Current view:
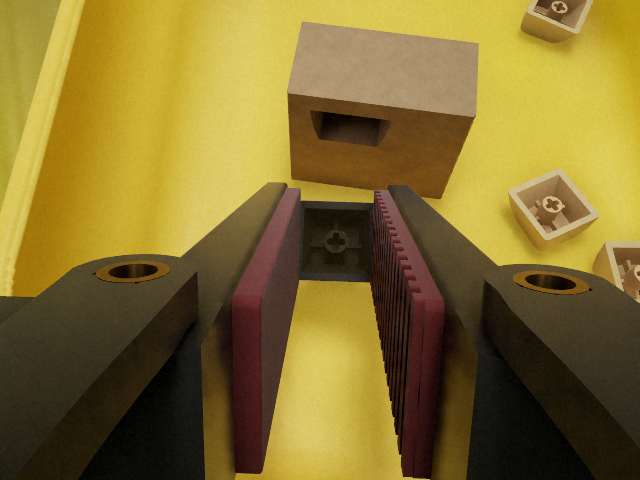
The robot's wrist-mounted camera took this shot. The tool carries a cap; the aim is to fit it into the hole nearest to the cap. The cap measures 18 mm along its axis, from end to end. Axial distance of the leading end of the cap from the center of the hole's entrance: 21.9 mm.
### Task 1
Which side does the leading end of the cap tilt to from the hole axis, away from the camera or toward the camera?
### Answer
toward
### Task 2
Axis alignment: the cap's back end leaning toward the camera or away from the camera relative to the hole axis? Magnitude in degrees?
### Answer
12° away
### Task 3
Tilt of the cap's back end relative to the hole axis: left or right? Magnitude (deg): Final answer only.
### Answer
7° right
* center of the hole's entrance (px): [349, 129]
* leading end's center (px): [336, 206]
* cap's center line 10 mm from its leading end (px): [335, 248]
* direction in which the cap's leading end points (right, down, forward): [0.03, -0.97, 0.24]
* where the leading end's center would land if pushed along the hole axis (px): [348, 130]
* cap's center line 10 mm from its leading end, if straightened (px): [330, 245]
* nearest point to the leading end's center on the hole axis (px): [337, 206]
